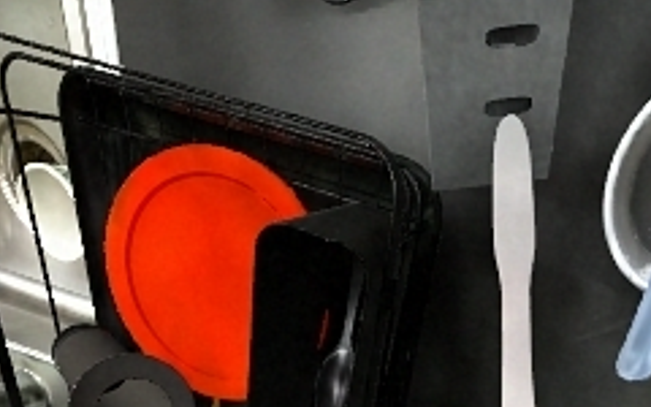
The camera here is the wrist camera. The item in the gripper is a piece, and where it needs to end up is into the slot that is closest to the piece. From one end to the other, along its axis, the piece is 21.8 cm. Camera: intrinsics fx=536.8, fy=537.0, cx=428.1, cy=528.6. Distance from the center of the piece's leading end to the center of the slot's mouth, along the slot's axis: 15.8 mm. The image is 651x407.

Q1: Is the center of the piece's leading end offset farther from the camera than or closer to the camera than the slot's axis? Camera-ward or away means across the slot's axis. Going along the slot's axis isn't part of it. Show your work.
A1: Leading end at (510, 116), slot at (507, 107)
Gap along the axis ≈ 15.8 mm
Pushed straight in, it lands at (506, 89)
Its miss has a component of 17.3 px closer to the camera
Scale that way ≈ 2.52 px/mm
Offset = 17.3 / 2.52 = 6.9 mm
Final answer: closer
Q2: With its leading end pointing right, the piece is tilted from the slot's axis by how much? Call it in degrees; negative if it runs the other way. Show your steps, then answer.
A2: Leading end at (510, 116)
50 mm back along its center line: (514, 215)
If it were straight, that would be at (525, 210)
The difference has a component of 12.2 px left
At about 2.84 px/mm, that's 12.2 / 2.84 = 4.3 mm
Its tail end leans asin(4.3 / 50) = 5° that way, so its leading end points right
Final answer: 5
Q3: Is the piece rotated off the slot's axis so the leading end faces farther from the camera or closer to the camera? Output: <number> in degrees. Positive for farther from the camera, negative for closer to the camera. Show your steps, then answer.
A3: If it were straight, the piece would be seen about 35° from end-on
It's seen about 36° from end-on
Its tail end leans 36 - 35 = 1° farther from the camera, so its leading end points closer to the camera
Final answer: -1
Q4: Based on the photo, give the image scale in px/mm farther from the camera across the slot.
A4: 2.5
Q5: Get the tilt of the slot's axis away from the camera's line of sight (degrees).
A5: 34 degrees
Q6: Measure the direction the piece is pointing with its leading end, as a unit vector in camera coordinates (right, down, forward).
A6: [0.02, -0.96, 0.29]
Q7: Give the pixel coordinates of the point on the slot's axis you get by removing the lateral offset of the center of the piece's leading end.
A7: (512, 133)
